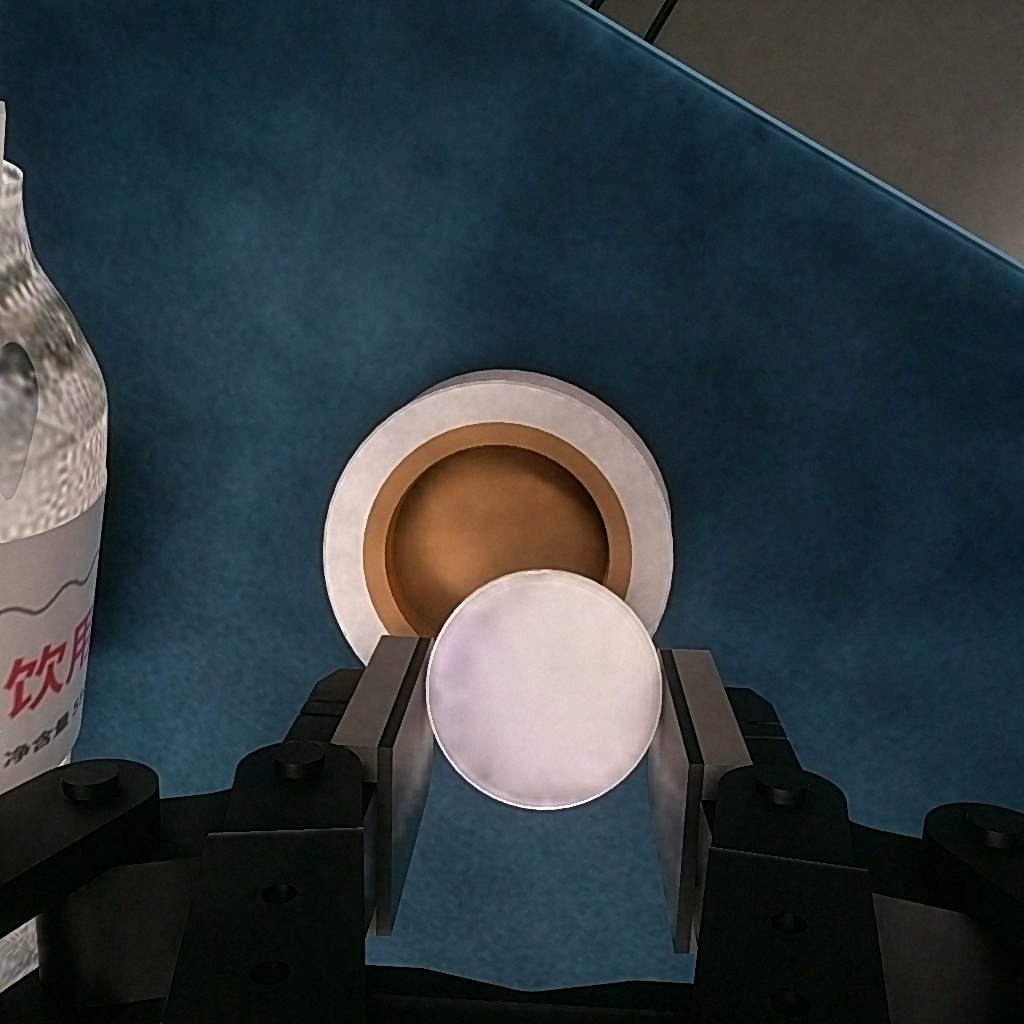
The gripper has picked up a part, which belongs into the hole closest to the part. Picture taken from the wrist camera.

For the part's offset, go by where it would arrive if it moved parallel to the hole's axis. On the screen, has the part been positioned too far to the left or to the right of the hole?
It has been positioned too far to the right.

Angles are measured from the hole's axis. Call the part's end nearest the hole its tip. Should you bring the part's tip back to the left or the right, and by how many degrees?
The right, 2°

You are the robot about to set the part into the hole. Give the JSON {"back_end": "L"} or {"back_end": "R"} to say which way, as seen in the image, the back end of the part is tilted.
{"back_end": "R"}

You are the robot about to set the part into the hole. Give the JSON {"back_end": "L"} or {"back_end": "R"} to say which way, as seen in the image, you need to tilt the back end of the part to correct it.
{"back_end": "L"}

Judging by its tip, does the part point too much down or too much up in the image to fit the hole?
down

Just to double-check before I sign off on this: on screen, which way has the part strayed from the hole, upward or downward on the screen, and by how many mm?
Downward, 15.4 mm
